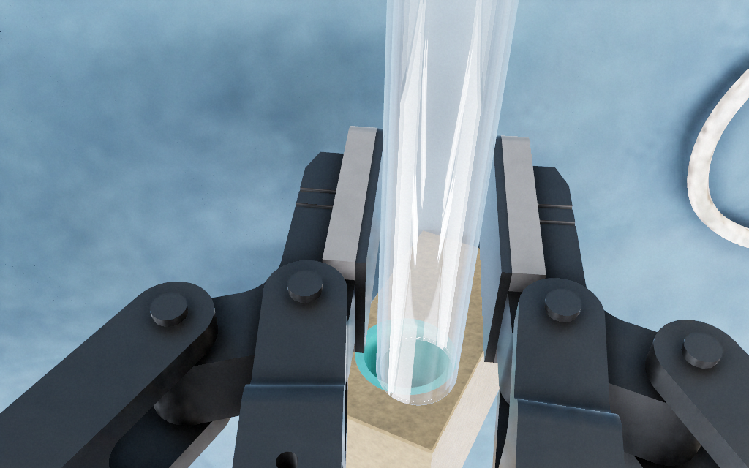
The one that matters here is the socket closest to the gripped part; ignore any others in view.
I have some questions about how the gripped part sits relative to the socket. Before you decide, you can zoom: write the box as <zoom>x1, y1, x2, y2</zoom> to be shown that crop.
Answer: <zoom>220, 58, 630, 468</zoom>
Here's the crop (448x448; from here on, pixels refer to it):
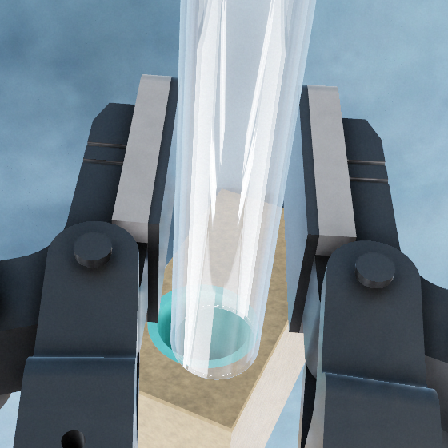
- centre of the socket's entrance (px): (203, 324)
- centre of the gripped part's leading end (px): (214, 341)
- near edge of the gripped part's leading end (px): (212, 380)
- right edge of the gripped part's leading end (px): (259, 345)
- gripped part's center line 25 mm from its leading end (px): (221, 271)
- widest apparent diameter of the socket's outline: 92 px
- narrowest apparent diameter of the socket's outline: 69 px
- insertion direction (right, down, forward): [-0.02, 0.78, 0.63]
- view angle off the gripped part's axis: 34 degrees
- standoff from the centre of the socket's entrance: 1.6 mm
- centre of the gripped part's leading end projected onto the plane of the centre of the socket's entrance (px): (214, 346)
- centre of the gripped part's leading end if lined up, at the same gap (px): (203, 319)
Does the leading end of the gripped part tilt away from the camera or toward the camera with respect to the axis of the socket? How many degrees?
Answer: 7 degrees away
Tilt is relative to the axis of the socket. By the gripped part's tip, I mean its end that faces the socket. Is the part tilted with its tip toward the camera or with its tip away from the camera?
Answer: It's tilted 7° with its tip away from the camera.
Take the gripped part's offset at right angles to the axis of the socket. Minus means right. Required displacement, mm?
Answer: 2.9 mm
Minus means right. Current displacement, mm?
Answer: -2.9 mm
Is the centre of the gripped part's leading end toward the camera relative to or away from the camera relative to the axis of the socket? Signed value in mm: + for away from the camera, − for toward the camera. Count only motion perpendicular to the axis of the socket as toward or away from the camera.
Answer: -6.4
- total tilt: 7 degrees
